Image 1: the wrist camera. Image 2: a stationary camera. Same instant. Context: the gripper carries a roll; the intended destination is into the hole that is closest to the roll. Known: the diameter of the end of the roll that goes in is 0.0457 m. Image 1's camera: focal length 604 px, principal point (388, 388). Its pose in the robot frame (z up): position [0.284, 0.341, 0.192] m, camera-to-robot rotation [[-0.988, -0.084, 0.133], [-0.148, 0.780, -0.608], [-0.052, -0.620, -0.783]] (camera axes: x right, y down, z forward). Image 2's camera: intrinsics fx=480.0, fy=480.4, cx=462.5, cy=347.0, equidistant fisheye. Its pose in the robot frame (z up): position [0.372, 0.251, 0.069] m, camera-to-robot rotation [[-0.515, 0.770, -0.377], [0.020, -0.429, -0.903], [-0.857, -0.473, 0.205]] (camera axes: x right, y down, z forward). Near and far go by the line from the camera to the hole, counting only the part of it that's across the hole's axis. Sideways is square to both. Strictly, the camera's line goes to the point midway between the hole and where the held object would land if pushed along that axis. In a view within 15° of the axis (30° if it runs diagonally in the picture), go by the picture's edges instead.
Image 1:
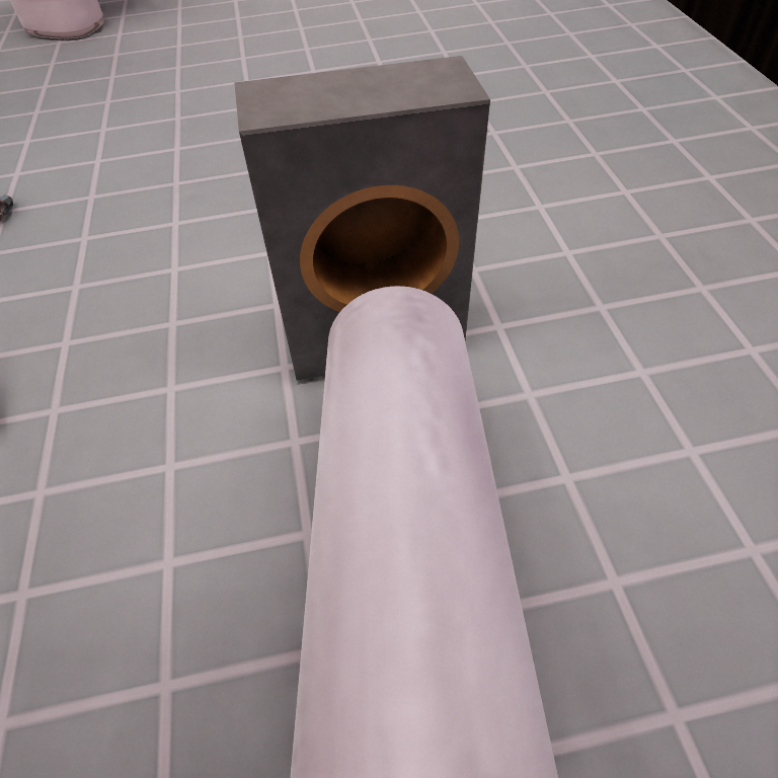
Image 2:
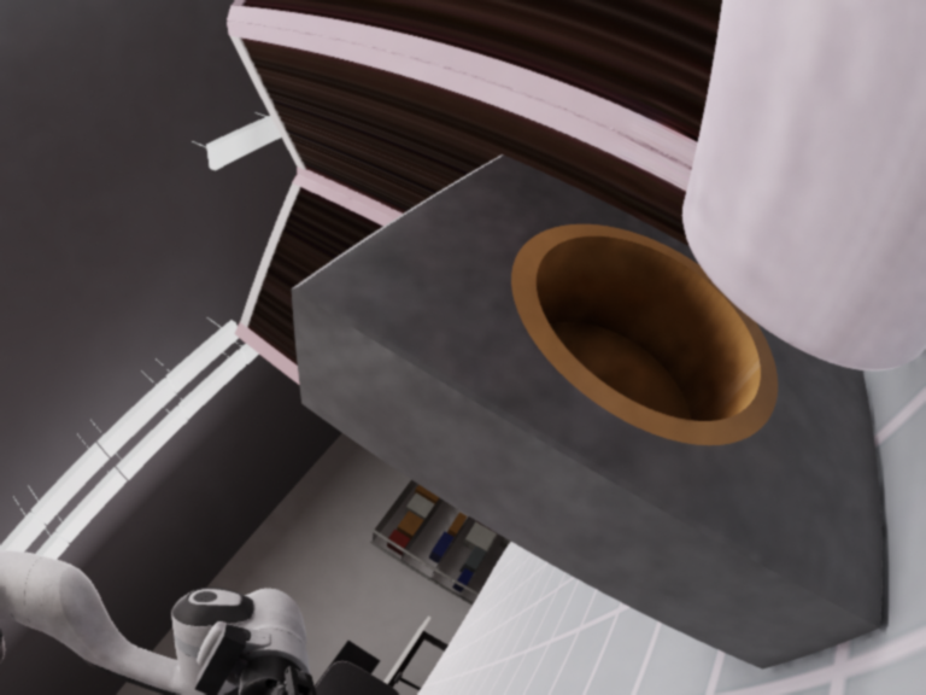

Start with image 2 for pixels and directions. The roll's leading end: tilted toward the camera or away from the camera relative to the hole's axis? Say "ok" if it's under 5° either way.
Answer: Away
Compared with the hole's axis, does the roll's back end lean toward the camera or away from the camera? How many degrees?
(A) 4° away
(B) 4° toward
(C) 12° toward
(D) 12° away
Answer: C
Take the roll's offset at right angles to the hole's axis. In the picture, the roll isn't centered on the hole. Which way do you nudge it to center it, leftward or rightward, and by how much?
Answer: Leftward, 17.0 mm
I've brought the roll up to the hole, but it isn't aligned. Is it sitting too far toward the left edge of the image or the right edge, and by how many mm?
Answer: The right edge, 17.0 mm
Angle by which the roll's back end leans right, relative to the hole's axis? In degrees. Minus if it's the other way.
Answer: -9
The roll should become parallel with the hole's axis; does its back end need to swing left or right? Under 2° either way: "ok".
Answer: Right
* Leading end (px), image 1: (395, 342)
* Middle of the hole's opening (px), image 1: (380, 257)
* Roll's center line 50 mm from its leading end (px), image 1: (402, 447)
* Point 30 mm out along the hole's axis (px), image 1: (399, 317)
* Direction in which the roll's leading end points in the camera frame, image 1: [-0.03, -0.64, 0.77]
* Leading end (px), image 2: (811, 260)
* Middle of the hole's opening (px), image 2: (657, 314)
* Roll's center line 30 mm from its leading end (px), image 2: (880, 85)
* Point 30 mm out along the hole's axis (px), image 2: (737, 172)
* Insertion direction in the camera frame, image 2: [-0.20, 0.67, 0.72]
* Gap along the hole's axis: 24.1 mm
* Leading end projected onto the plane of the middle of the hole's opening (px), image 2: (736, 361)
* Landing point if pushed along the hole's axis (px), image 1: (382, 295)
